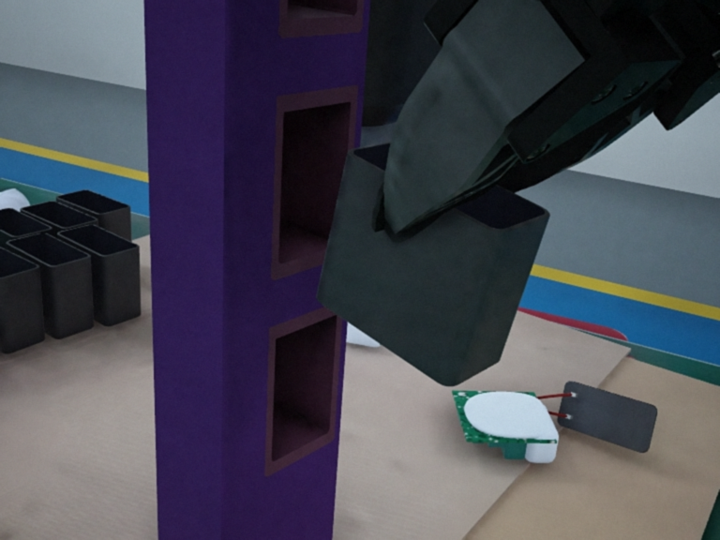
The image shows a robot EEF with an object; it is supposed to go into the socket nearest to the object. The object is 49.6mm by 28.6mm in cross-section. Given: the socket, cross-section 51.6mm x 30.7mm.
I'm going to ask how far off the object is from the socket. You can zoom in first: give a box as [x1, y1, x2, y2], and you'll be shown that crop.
[130, 0, 530, 400]
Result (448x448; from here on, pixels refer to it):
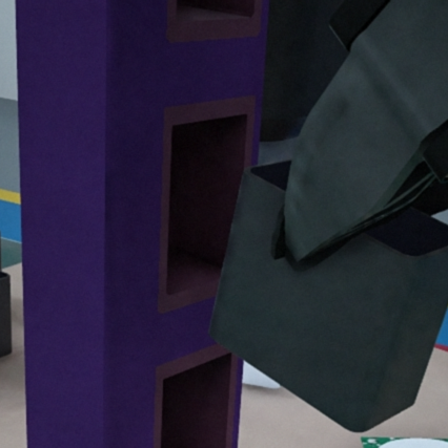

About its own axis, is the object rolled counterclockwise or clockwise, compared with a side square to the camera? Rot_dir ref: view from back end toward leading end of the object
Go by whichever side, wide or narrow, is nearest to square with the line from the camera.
Counterclockwise

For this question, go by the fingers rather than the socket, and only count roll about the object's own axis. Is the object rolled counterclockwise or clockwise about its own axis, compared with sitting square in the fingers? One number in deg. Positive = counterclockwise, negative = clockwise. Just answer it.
1

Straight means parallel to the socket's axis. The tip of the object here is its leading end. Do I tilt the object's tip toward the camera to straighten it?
No.

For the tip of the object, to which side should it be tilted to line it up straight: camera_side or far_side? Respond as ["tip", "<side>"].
["tip", "far_side"]

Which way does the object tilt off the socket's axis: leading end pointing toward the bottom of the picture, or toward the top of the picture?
Up

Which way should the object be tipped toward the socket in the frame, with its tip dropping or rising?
dropping

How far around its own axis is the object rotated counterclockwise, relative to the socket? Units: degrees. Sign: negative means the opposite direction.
-1

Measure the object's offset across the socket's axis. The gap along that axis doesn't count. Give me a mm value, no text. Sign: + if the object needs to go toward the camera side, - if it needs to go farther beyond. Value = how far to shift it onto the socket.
-9
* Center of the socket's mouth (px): (206, 204)
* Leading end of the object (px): (254, 244)
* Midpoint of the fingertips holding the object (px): (333, 253)
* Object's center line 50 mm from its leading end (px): (401, 330)
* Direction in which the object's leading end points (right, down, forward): [-0.72, -0.45, 0.52]
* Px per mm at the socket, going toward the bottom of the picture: 3.3
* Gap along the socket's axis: 30 mm
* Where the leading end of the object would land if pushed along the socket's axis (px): (179, 217)
